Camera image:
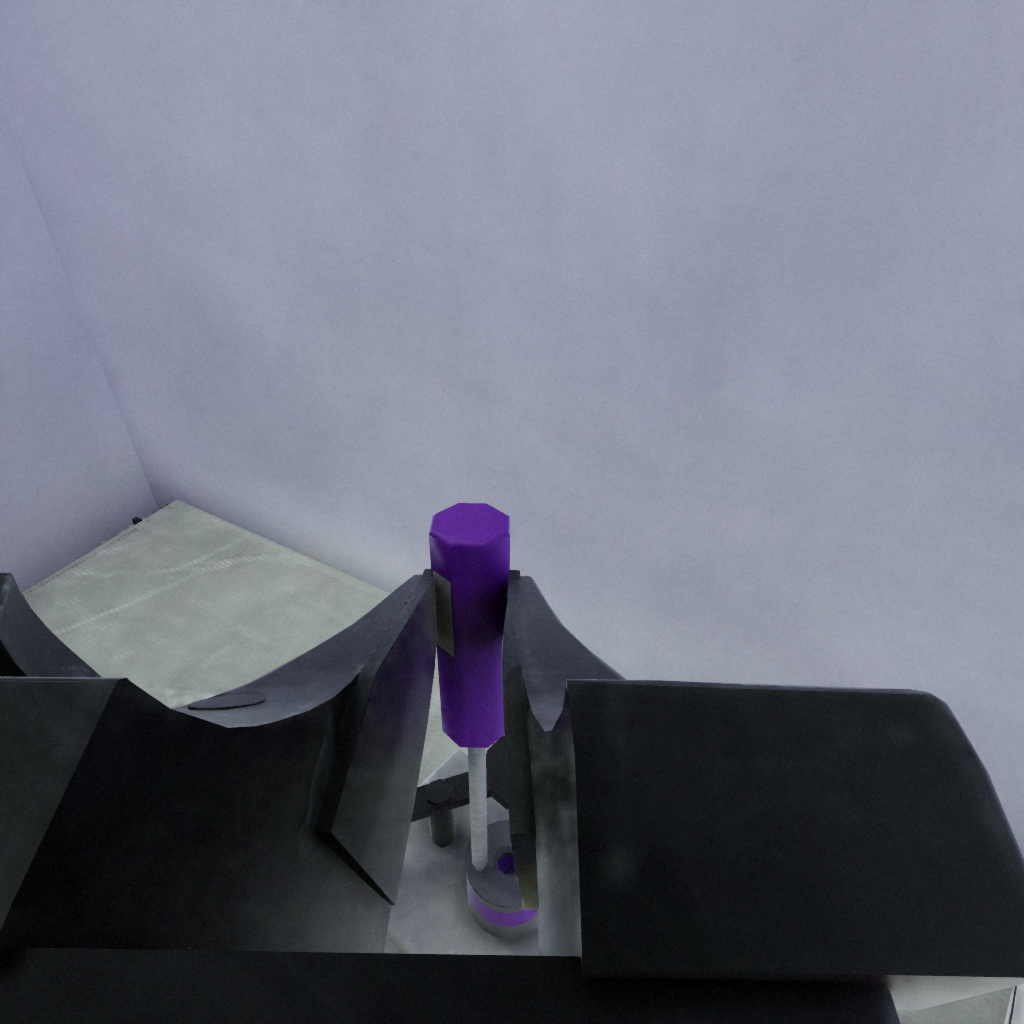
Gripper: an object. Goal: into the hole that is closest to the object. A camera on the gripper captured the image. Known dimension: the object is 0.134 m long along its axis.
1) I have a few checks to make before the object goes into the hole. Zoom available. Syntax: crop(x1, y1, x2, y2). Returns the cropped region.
crop(400, 810, 550, 960)
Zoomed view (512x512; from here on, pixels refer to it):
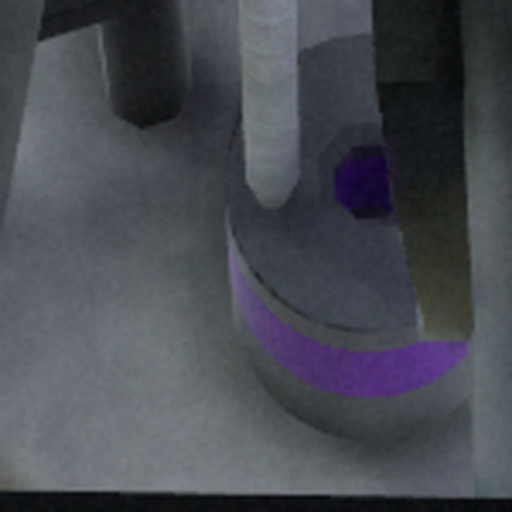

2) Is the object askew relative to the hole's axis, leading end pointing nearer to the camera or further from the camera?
nearer

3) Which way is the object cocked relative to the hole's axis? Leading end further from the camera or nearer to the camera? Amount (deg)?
4° nearer

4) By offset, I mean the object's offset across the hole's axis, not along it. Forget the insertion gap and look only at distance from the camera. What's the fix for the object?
Move it away from the camera.

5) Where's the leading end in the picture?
(273, 196)

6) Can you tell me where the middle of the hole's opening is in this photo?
(369, 174)

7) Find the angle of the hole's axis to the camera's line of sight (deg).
25

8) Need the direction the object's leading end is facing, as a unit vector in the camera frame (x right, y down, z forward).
[-0.01, 0.84, 0.54]

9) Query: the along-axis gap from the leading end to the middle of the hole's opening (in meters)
0.0009

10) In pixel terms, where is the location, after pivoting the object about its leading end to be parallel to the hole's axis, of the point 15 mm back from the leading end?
(269, 116)

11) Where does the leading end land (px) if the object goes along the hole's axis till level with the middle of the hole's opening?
(273, 200)
